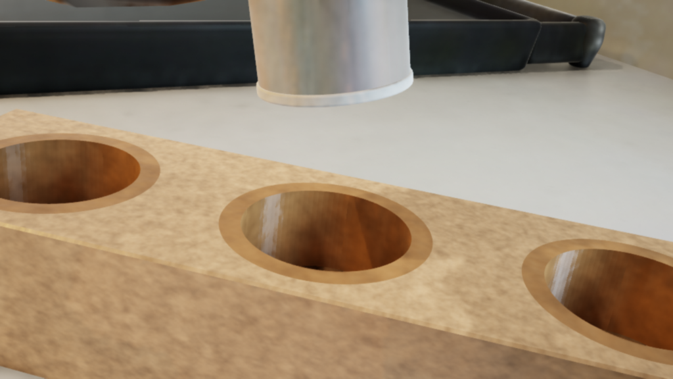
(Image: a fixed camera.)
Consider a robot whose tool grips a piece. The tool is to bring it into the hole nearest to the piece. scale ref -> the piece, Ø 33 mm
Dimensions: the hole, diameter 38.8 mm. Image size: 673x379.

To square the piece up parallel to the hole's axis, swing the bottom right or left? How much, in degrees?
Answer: Left, 11.1 degrees
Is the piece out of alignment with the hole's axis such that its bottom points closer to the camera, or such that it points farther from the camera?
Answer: Closer
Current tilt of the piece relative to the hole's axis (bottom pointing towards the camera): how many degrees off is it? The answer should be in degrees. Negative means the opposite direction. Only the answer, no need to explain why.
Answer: +2.4
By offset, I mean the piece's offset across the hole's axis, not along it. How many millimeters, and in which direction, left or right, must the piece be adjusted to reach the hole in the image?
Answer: 2 mm, right
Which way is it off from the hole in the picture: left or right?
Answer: Left
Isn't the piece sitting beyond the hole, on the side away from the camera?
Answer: Yes
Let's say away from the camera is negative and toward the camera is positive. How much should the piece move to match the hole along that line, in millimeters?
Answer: +2 mm
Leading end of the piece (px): (335, 86)
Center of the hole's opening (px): (326, 227)
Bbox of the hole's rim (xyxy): [240, 190, 410, 271]
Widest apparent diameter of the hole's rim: 172 px
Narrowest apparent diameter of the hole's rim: 79 px
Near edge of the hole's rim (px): (322, 270)
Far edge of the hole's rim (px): (330, 191)
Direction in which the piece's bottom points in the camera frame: [0.08, 0.93, 0.36]
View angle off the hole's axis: 63.0 degrees
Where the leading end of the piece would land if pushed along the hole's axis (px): (319, 222)
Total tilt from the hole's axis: 11.3 degrees
